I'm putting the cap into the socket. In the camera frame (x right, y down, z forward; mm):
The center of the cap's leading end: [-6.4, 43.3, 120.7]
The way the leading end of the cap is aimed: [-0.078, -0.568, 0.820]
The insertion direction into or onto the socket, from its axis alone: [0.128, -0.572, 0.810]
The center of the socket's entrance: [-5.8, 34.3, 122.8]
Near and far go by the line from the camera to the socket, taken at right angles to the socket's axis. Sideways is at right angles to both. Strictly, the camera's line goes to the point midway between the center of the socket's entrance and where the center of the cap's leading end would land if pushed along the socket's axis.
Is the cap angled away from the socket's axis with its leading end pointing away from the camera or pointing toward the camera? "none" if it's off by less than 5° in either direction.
none

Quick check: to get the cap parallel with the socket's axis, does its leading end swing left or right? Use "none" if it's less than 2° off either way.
right

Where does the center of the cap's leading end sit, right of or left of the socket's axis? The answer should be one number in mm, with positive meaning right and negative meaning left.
1.2

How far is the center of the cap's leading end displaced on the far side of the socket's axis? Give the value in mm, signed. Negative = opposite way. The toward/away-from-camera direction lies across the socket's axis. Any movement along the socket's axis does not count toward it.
6.1
